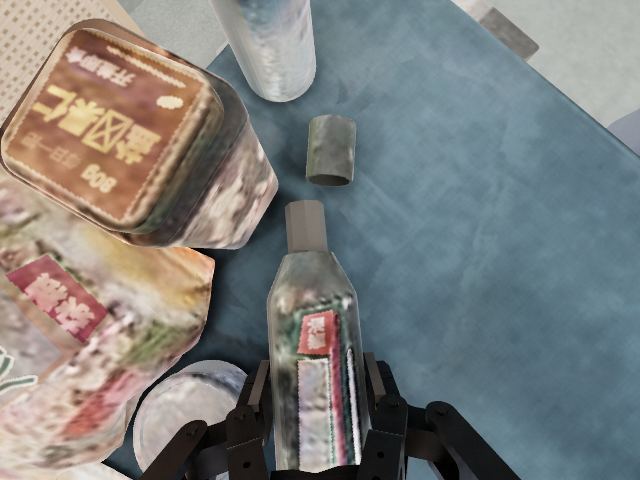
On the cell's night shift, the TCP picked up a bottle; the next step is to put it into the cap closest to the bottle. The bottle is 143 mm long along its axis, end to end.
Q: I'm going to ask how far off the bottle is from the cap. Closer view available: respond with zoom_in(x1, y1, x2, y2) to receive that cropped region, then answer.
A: zoom_in(190, 150, 390, 350)
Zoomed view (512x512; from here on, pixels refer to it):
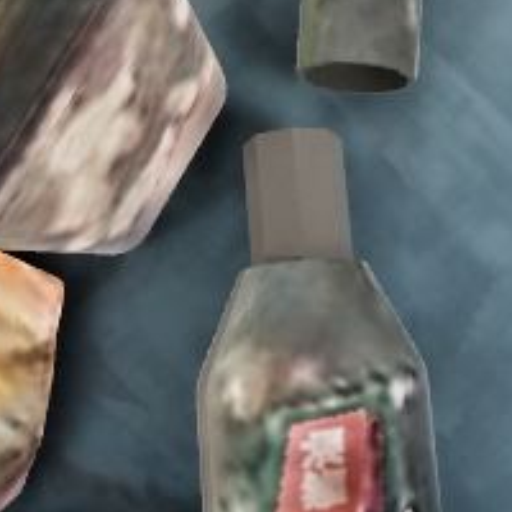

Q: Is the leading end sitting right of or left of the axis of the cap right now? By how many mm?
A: left, 13.5 mm

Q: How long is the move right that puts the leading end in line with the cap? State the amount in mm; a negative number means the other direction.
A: 13.5

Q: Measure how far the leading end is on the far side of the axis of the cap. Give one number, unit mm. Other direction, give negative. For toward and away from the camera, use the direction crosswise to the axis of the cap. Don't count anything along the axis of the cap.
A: 3.0

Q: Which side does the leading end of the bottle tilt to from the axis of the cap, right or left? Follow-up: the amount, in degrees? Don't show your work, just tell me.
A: left, 9°

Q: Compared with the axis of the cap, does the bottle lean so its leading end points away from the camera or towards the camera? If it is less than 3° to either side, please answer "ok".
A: away

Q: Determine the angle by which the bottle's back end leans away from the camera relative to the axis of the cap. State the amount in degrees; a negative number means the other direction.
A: -5
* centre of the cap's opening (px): (356, 79)
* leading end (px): (292, 141)
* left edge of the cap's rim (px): (303, 75)
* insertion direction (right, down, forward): [0.07, -0.99, 0.08]
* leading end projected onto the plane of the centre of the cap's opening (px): (296, 78)
